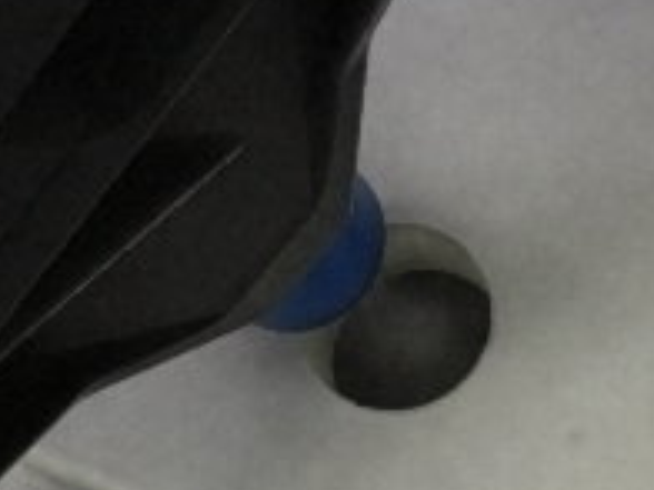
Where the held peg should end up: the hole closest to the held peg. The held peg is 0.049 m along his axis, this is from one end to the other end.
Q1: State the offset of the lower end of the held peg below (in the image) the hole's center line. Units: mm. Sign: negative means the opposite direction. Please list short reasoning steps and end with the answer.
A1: Lower end at (297, 242), hole at (395, 315)
Gap along the axis ≈ 4.5 mm
Pushed straight in, it lands at (308, 257)
Its miss has a component of 60.6 px toward the top of the picture
Scale that way ≈ 10.95 px/mm
Offset = 60.6 / 10.95 = 5.5 mm
So: -5.5
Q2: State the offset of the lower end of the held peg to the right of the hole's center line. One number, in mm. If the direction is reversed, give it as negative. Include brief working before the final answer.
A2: Lower end at (297, 242), hole at (395, 315)
Gap along the axis ≈ 4.5 mm
Pushed straight in, it lands at (308, 257)
Its miss has a component of 88.8 px to the left
Scale that way ≈ 11.28 px/mm
Offset = 88.8 / 11.28 = 7.9 mm
So: -7.9
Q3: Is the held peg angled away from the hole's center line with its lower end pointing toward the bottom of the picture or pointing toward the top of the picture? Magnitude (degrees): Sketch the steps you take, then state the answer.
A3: Lower end at (297, 242)
10 mm back along its center line: (260, 214)
If it were straight, that would be at (271, 205)
The difference has a component of 9.1 px toward the bottom of the picture
At about 11.51 px/mm, that's 9.1 / 11.51 = 0.8 mm
Its tail end leans asin(0.8 / 10) = 5° that way, so its lower end points toward the top of the picture
So: 5° up
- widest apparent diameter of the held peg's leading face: 187 px
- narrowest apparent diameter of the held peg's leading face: 173 px
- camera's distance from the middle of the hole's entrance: 23.0 cm
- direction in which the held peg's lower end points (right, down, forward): [0.20, 0.18, 0.96]
